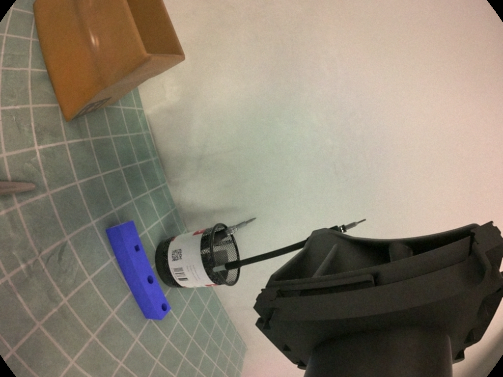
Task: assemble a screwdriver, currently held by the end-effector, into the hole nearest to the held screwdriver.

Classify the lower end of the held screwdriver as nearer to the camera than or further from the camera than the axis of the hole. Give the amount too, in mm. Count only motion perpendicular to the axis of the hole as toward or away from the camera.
further, 2.6 mm
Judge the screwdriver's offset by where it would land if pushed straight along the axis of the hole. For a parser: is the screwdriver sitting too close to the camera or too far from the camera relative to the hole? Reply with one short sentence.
It is too far from the camera.
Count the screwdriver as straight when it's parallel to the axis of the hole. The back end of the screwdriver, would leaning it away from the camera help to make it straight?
Yes
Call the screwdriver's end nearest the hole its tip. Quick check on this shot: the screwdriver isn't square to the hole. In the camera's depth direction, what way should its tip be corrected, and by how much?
Toward the camera, 10°
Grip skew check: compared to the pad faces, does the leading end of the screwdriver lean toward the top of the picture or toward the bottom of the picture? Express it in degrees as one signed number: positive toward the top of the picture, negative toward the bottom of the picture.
1
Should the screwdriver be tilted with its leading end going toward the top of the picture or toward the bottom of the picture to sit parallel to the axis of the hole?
up
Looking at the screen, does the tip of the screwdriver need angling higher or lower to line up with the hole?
Higher
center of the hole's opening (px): (150, 279)
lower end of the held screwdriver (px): (213, 269)
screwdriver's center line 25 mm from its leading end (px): (234, 264)
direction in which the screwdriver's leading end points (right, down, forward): [-0.86, 0.39, 0.33]
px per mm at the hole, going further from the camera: 0.6
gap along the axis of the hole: 84.9 mm
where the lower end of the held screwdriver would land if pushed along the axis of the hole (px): (151, 276)
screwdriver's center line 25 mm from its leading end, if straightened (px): (236, 266)
